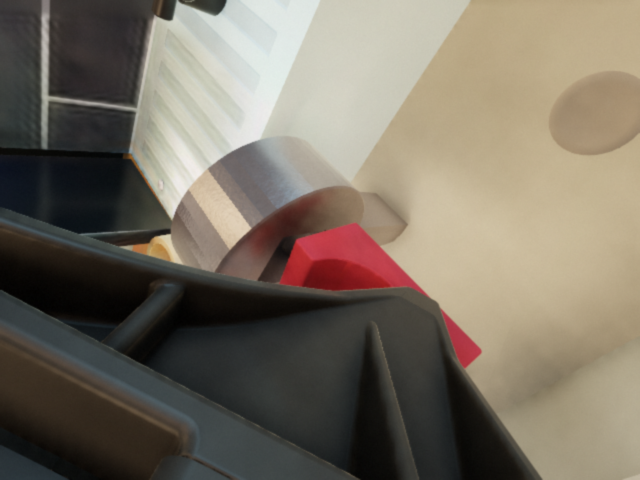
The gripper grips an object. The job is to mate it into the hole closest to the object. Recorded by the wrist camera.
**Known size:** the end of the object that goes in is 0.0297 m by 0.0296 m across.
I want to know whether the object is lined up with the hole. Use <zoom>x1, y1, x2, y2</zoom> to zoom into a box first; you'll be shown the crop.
<zoom>220, 170, 400, 350</zoom>
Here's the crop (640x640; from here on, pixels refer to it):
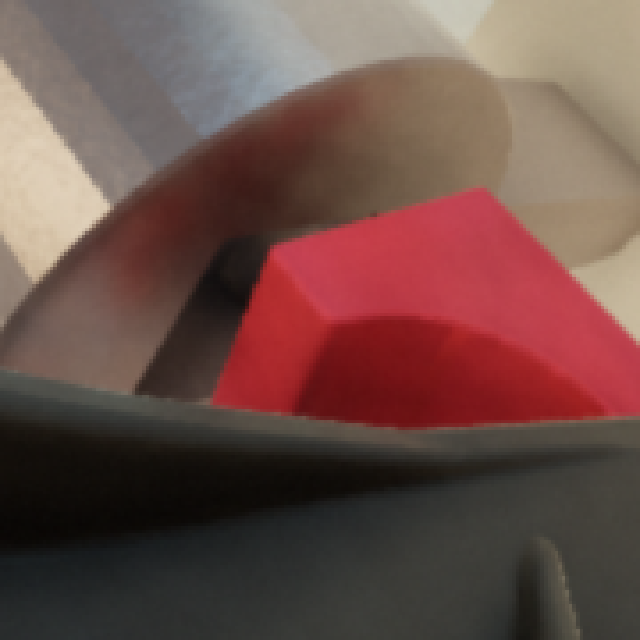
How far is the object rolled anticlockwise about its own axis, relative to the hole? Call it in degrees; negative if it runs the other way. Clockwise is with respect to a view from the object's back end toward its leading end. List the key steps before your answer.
Across its leading end, its midline runs from (226, 348) to (435, 276)
Matched to the hole, that would run from (235, 328) to (424, 293)
So it's rolled about 11° anticlockwise
So: 11
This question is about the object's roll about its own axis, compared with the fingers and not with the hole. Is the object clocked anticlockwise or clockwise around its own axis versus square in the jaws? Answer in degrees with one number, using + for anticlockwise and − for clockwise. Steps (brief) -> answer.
Across its leading end, its midline runs from (226, 348) to (435, 276)
Square in the fingers, that would run from (233, 332) to (426, 291)
So it's rolled about 9° anticlockwise
So: 9
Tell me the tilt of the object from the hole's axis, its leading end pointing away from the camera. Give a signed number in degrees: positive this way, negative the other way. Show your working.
If it were straight, the object would be seen about 69° from end-on
It's seen about 65° from end-on
Its back end leans 69 - 65 = 4° nearer to the camera, so its leading end points further from the camera
So: 4
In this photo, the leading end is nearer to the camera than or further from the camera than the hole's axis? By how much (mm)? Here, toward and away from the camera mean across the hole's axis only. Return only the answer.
9.1 mm nearer
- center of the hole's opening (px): (263, 315)
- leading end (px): (338, 309)
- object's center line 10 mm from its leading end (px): (393, 377)
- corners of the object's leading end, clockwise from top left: (266, 243), (485, 181), (392, 359), (192, 437)
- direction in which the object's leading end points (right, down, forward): [-0.58, -0.68, 0.45]
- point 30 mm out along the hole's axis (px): (421, 519)
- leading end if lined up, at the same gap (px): (307, 371)
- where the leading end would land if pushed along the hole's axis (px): (291, 251)
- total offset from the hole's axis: 11.4 mm
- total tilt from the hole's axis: 4 degrees
